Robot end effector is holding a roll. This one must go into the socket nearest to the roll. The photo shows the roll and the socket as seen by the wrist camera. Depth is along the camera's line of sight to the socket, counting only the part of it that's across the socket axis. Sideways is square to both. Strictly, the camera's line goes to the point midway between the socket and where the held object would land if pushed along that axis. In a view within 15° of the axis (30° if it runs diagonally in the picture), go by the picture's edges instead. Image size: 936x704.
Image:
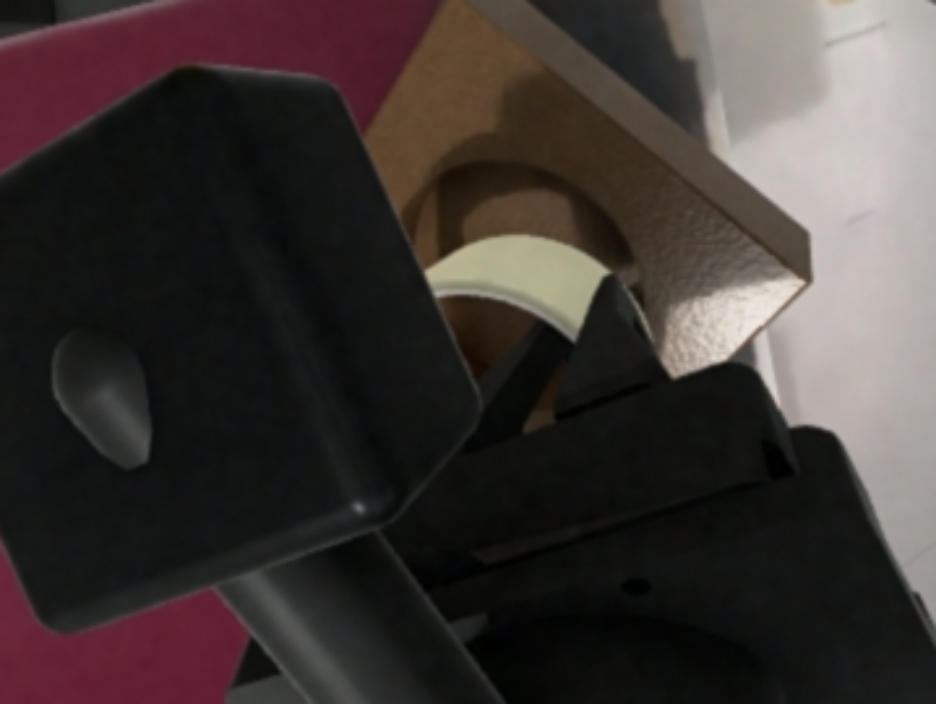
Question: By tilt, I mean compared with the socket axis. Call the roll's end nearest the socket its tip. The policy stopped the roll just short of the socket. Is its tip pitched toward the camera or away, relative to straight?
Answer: Its tip is pitched away from the camera.
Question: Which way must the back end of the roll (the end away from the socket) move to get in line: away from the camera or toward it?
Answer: Away from the camera
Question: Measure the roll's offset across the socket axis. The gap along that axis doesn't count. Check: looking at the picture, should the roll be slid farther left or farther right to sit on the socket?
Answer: Farther left
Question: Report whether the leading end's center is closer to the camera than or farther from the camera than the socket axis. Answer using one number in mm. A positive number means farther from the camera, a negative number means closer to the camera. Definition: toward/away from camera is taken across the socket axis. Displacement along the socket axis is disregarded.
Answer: 12
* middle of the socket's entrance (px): (509, 292)
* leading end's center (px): (524, 364)
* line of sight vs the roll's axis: 28 degrees
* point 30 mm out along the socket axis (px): (470, 336)
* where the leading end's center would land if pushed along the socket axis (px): (534, 349)
